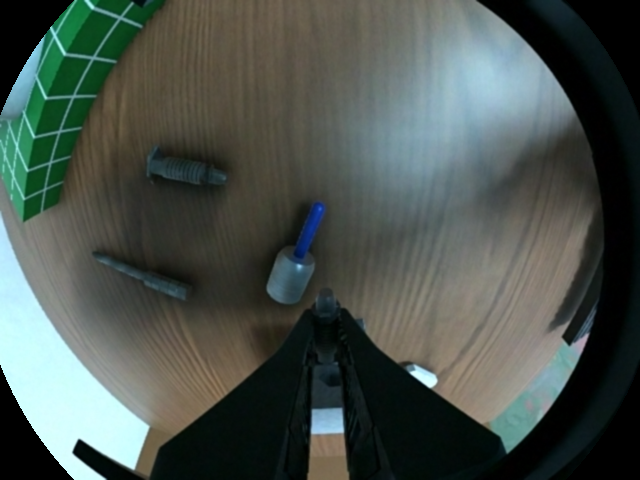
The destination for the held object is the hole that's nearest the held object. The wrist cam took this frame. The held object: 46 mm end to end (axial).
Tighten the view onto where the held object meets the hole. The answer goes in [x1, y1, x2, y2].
[260, 250, 420, 410]
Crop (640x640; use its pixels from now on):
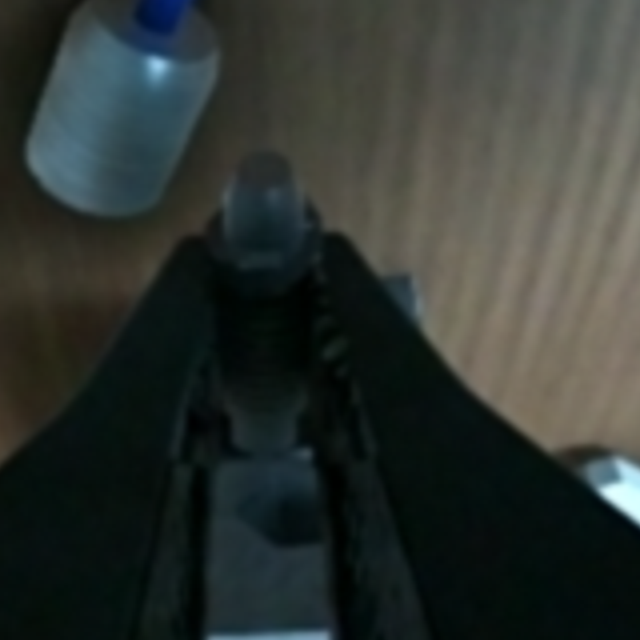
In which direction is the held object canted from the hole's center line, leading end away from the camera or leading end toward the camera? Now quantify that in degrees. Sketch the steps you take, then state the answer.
Leading end at (263, 425)
30 mm back along its center line: (263, 282)
If it were straight, that would be at (237, 250)
The difference has a component of 32.2 px toward the camera
At about 7.07 px/mm, that's 32.2 / 7.07 = 4.6 mm
Its tail end leans asin(4.6 / 30) = 9° that way, so its leading end points away from the camera
Answer: 9 deg away
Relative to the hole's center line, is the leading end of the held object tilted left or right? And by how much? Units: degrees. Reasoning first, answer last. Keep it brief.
Leading end at (263, 425)
30 mm back along its center line: (263, 282)
If it were straight, that would be at (237, 250)
The difference has a component of 23.1 px right
At about 10.3 px/mm, that's 23.1 / 10.3 = 2.2 mm
Its tail end leans asin(2.2 / 30) = 4° that way, so its leading end points left
Answer: 4 deg left
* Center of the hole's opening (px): (319, 506)
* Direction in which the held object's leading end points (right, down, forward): [0.02, 0.82, 0.56]
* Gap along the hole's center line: 20.9 mm
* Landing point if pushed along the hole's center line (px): (276, 510)
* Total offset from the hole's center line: 5.8 mm
